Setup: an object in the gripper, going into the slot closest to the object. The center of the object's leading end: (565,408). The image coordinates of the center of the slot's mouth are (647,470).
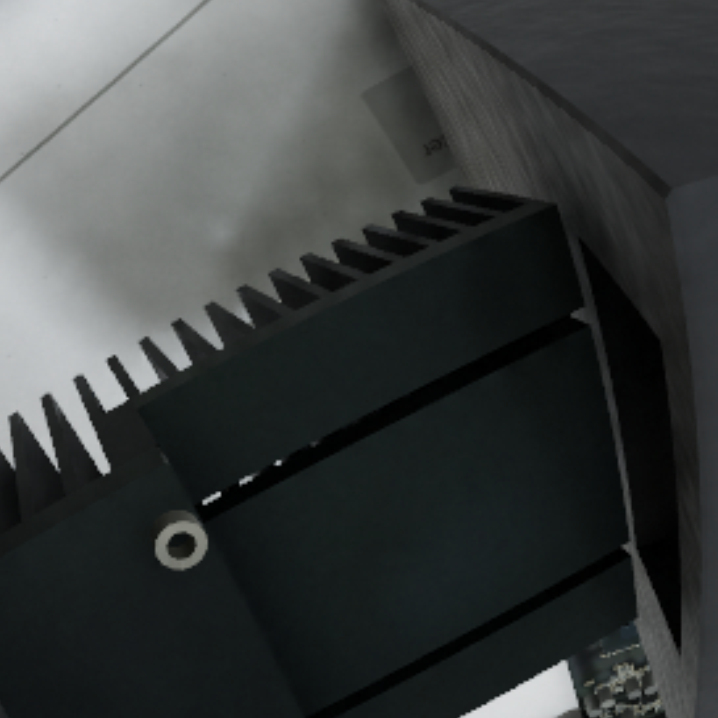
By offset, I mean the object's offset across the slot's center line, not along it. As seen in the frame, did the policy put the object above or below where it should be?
Above
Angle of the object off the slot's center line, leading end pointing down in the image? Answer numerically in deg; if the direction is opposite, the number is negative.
-8
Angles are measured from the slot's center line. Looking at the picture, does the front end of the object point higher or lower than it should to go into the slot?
higher
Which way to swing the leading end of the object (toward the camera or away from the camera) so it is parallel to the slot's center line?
toward
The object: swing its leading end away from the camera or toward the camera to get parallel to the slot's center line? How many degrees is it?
toward, 18 deg
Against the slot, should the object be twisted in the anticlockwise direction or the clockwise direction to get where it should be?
clockwise
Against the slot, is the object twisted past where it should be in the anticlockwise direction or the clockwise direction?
anticlockwise
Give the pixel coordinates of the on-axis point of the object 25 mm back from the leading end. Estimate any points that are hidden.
(401,493)
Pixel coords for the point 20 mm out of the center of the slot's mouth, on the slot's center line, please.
(505,517)
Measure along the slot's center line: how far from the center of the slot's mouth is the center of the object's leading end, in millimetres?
8 mm
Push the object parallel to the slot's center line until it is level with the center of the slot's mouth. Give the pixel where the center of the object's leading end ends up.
(619,390)
